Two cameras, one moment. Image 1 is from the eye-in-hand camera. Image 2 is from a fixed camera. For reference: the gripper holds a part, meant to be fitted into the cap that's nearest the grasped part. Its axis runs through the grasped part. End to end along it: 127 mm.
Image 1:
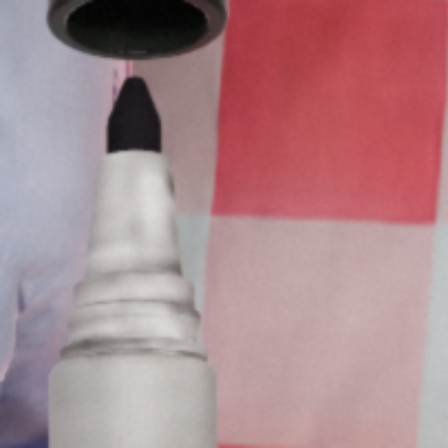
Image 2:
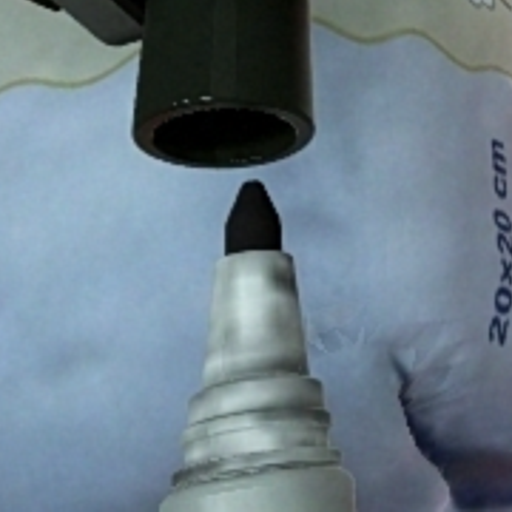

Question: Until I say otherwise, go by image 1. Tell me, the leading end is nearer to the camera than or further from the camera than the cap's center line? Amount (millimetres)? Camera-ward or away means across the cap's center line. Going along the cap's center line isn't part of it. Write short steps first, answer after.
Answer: Image 1: leading end at (134, 78), cap at (136, 25)
Image 2: leading end at (252, 182), cap at (225, 137)
Let g be the gap along the axis, d the offset away from image 1's camera, and s the offset to the right in image 1
s ≈ -0.2 mm
In image 1 it looks 4.6 mm out along the axis: 0.92 g + 0.38 d = 4.6
In image 2 it looks 2.5 mm across the axis (right is positive): 0.57 d + 0.82 s = 2.5
Solving: g = 3.1 mm, d = 4.7 mm
=> 4.7 mm further

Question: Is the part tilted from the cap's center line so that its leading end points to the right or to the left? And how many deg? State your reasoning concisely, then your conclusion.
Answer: Leading end at (134, 78)
30 mm back along its center line: (133, 404)
If it were straight, that would be at (128, 402)
The difference has a component of 4.9 px to the right
At about 10.72 px/mm, that's 4.9 / 10.72 = 0.5 mm
Its back end leans asin(0.5 / 30) = 1° that way, so its leading end points to the left
=> 1 degree left
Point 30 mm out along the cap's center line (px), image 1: (130, 359)
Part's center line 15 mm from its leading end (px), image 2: (255, 344)
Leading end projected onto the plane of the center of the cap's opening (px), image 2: (252, 152)
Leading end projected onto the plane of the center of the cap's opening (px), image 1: (134, 46)
